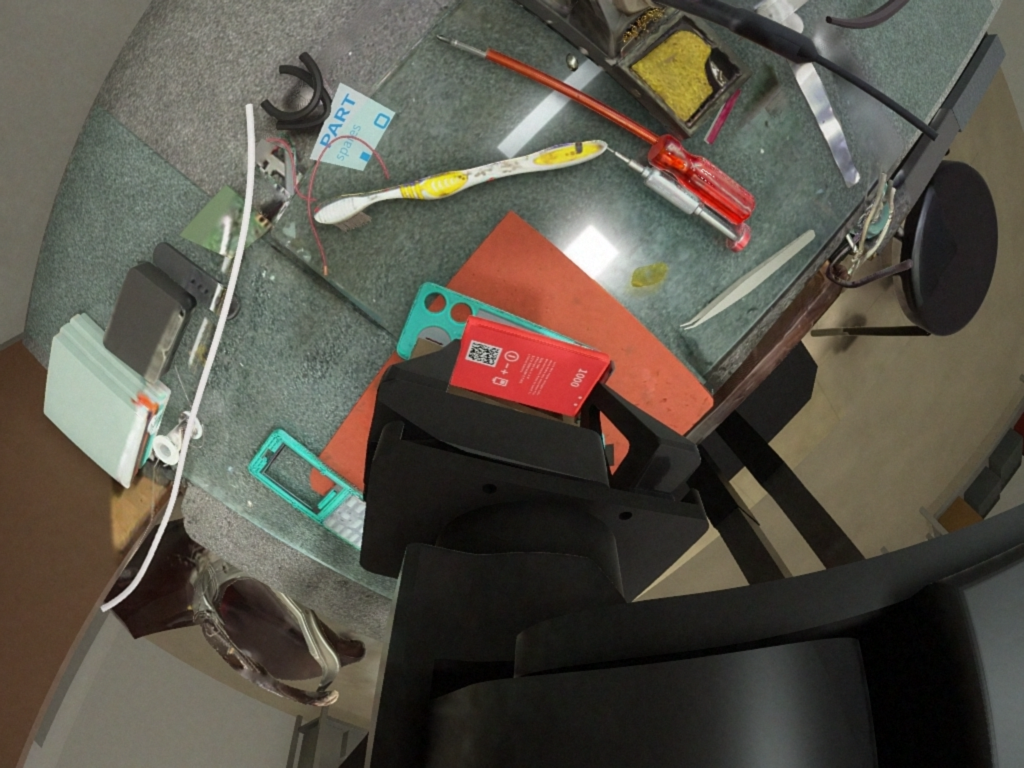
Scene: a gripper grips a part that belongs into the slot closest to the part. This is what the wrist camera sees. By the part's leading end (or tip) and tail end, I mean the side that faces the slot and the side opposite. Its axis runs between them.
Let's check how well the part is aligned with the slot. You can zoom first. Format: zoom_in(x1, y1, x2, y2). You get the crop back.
zoom_in(430, 280, 680, 530)
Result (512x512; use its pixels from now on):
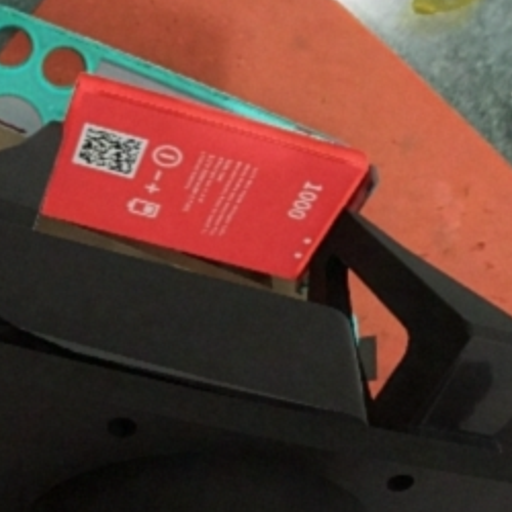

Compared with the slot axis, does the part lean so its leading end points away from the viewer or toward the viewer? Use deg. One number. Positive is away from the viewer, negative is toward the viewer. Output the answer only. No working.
9

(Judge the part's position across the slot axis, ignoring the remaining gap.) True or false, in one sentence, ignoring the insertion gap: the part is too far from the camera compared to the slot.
False, it is not too far from the camera.

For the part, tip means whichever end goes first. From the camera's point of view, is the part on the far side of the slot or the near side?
The near side

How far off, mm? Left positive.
-8 mm

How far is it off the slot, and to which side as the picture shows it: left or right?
8 mm to the right
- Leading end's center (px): [173, 245]
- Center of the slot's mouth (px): [149, 227]
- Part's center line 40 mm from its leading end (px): [230, 129]
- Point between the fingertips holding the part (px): [193, 183]
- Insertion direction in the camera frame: [-0.42, 0.70, 0.58]
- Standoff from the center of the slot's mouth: 4 mm
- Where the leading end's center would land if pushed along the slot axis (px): [166, 258]
